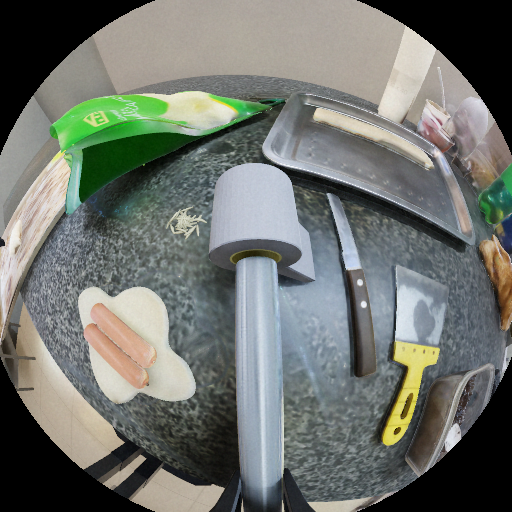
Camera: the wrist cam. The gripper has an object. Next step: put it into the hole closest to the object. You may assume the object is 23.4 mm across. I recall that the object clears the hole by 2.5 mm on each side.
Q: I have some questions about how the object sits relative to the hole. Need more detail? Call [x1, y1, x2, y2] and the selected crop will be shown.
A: [160, 210, 360, 410]
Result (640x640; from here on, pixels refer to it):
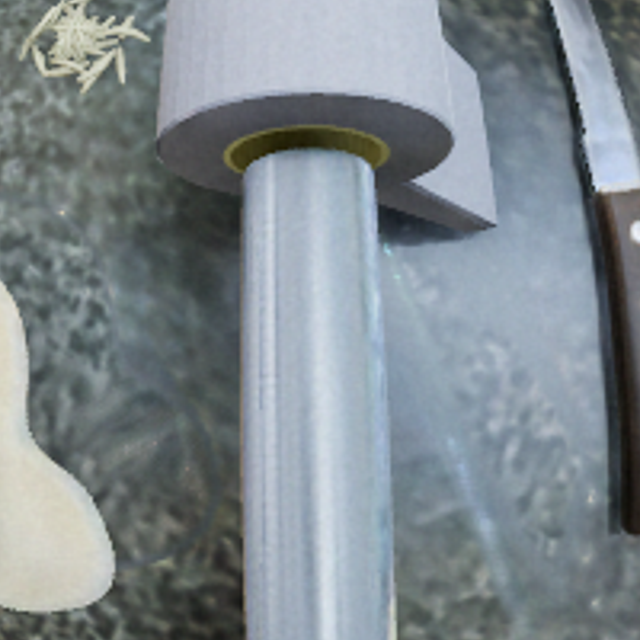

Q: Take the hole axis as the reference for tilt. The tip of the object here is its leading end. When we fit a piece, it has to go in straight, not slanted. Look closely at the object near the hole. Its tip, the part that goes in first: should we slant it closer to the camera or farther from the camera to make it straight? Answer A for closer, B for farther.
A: A

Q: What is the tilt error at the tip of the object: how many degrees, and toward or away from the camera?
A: 5° away from the camera

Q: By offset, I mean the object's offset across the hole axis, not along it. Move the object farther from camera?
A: Yes

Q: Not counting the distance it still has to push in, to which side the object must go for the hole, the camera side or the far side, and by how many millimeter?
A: To the far side, 3.5 mm.

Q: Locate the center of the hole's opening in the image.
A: (306, 158)

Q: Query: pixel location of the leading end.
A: (308, 175)

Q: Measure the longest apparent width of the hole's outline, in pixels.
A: 151 px

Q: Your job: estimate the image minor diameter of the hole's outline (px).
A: 53 px

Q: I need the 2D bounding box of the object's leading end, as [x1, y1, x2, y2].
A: [243, 147, 373, 199]

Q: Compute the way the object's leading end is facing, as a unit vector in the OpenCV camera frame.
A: [-0.02, -0.90, 0.44]

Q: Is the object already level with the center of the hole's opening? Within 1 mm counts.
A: No

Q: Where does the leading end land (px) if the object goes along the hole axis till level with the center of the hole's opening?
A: (307, 151)

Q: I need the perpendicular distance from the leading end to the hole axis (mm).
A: 3.5 mm
